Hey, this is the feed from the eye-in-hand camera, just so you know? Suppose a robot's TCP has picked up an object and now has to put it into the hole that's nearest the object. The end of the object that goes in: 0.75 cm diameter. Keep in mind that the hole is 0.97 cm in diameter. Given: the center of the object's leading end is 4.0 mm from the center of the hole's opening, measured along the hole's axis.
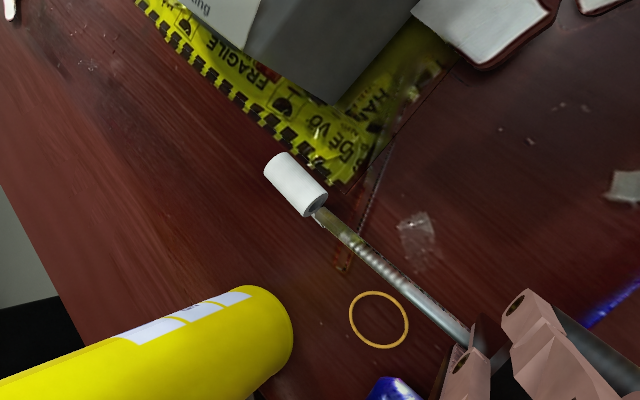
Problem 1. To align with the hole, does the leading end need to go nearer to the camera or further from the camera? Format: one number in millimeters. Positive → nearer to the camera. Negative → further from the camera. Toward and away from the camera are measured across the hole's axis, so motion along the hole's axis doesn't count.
0
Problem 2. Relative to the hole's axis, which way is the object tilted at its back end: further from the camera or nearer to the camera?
nearer
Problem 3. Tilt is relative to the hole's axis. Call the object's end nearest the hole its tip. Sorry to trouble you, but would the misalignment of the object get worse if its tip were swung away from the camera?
Yes
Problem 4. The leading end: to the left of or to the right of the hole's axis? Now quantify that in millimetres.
left, 1 mm
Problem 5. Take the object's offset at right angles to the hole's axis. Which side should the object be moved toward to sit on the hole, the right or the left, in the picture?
right
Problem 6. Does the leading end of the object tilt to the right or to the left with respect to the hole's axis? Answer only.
left
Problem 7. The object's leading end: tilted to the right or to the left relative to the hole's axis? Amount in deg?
left, 5°
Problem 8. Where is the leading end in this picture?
[319, 212]
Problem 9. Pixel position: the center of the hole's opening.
[315, 205]
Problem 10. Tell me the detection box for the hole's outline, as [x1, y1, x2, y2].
[308, 198, 323, 212]
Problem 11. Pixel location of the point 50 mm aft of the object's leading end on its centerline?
[401, 281]
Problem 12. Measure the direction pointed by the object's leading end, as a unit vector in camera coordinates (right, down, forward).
[-0.71, -0.59, 0.39]
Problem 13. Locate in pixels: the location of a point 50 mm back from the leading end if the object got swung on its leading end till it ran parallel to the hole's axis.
[394, 290]
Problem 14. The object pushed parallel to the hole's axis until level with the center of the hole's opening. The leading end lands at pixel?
[314, 206]
